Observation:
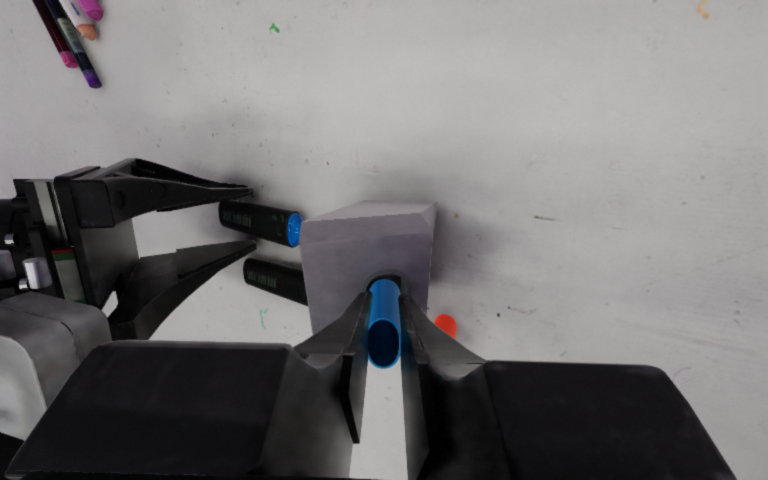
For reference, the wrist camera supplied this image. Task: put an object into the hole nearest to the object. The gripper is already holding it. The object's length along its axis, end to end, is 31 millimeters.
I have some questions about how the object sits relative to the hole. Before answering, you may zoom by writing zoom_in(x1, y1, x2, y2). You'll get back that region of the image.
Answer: zoom_in(320, 230, 450, 360)
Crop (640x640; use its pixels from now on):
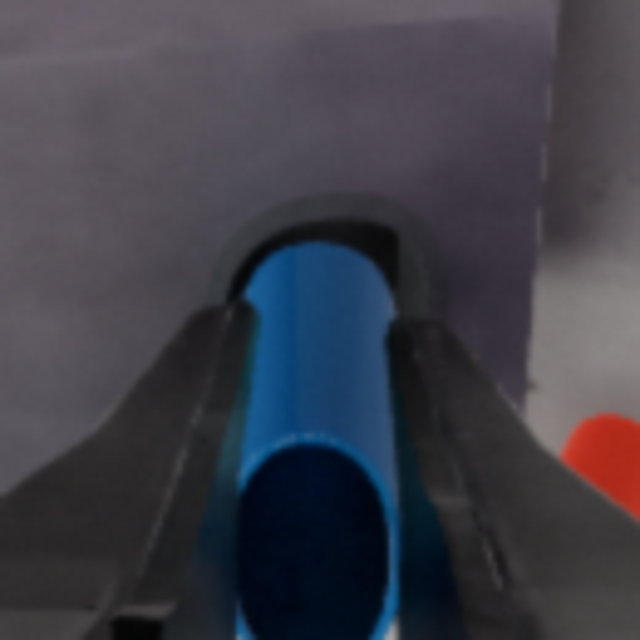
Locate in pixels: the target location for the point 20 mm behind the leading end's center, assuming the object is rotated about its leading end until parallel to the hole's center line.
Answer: [356, 502]
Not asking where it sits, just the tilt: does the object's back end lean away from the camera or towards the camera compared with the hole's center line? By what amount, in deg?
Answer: 9° towards
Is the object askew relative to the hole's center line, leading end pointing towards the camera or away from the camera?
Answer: Away
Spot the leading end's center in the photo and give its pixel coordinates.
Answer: [318, 359]
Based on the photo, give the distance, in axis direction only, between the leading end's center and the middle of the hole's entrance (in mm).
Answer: 3.5
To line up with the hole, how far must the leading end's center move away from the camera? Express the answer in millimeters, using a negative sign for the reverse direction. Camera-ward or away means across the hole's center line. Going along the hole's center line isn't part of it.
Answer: +2.0
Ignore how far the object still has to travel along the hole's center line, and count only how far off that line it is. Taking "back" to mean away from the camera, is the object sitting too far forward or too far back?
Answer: too far forward
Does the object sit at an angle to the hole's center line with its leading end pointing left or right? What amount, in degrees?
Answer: 9° right
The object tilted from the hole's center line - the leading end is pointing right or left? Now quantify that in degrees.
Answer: 9° right
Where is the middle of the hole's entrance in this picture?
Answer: [326, 349]
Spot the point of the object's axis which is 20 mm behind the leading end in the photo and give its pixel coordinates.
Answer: [314, 483]
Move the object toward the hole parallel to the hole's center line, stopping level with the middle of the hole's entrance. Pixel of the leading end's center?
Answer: [312, 337]
